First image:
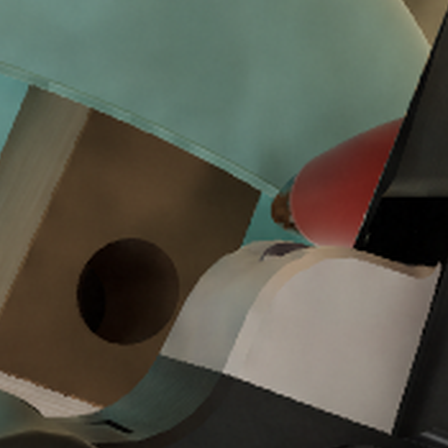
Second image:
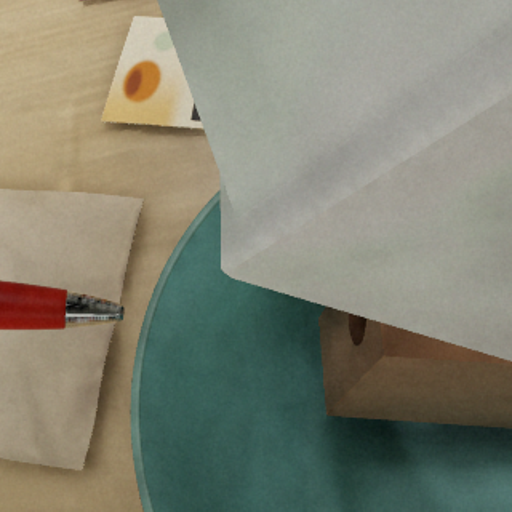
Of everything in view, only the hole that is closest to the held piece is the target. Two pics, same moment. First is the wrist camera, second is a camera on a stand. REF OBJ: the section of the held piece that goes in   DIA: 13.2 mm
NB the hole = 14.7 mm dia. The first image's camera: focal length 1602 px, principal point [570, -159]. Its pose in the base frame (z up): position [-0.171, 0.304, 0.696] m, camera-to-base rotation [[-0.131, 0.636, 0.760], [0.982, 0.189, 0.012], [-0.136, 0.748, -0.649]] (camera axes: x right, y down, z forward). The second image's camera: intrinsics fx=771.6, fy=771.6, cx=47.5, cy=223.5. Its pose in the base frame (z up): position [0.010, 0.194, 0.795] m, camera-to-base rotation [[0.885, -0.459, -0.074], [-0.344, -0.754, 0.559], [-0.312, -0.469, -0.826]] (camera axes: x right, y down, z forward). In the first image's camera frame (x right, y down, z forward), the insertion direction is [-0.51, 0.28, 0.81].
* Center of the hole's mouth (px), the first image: [129, 290]
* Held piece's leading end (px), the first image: [287, 210]
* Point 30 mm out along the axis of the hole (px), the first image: [195, 277]
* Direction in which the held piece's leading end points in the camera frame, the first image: [-0.49, 0.26, 0.83]
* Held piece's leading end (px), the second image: [123, 312]
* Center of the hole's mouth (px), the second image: [357, 315]
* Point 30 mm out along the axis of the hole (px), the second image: [232, 308]
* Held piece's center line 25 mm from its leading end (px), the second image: [28, 307]
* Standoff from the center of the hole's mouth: 57.0 mm
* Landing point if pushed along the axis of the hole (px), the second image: [350, 325]
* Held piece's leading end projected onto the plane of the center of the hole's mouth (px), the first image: [144, 248]

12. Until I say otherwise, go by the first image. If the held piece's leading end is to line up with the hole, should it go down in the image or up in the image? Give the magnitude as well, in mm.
Down, 5.4 mm

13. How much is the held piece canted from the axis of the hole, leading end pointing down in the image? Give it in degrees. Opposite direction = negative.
-1.4

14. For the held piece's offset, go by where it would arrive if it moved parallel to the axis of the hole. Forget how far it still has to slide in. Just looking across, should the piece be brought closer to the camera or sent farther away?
closer

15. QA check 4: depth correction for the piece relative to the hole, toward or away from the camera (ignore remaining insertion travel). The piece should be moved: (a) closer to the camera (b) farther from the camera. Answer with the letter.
a
